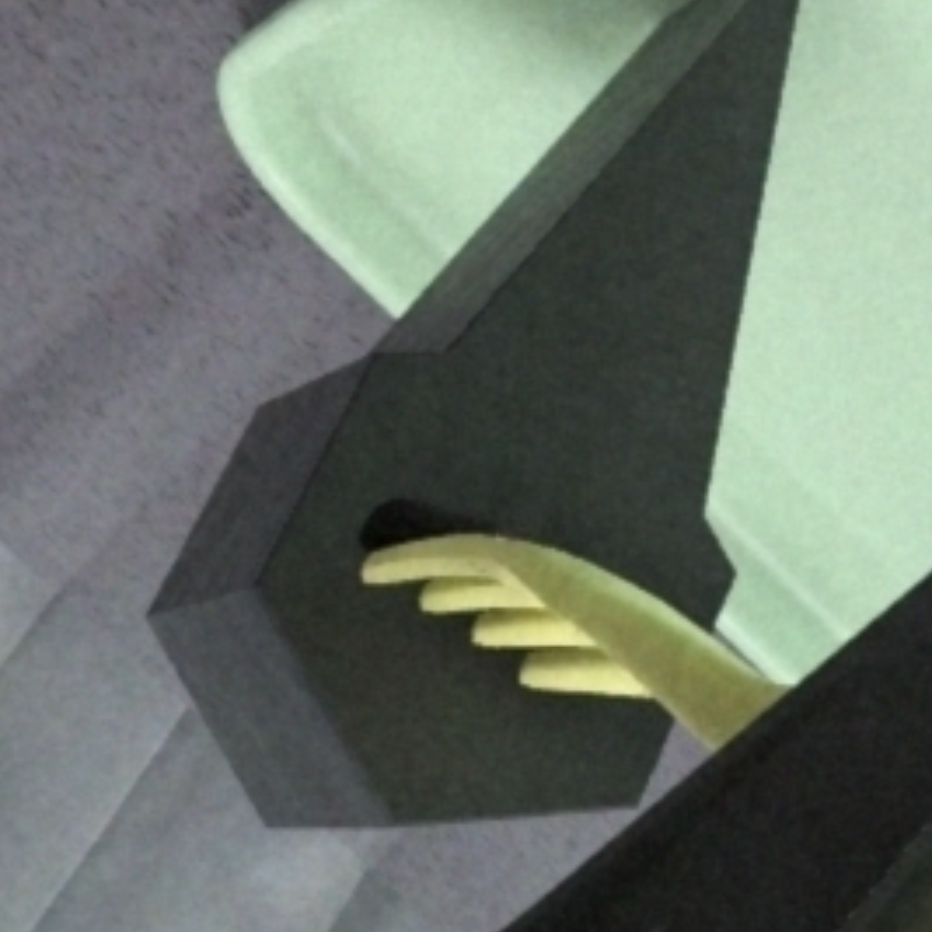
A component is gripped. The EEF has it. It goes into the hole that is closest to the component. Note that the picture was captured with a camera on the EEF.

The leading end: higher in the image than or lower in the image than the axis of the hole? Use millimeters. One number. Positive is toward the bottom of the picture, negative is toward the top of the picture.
2.1
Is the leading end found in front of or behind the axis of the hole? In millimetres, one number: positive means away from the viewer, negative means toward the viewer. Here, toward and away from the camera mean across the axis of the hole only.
-6.9
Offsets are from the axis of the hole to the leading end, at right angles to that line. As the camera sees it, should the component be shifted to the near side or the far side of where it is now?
the far side
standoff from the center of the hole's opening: 2.3 mm
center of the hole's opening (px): [509, 579]
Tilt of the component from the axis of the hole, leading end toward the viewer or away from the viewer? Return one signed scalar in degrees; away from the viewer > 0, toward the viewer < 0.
-8
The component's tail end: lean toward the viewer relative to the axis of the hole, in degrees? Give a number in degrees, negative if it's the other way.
-8
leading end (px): [452, 616]
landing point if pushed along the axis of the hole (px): [442, 617]
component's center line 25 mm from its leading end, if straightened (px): [573, 592]
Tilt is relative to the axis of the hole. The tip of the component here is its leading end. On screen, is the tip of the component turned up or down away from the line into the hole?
up
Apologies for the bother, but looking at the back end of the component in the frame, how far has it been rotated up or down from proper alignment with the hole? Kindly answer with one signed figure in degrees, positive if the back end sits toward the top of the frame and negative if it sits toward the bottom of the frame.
-4°
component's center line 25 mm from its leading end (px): [614, 609]
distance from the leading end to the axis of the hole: 7.2 mm
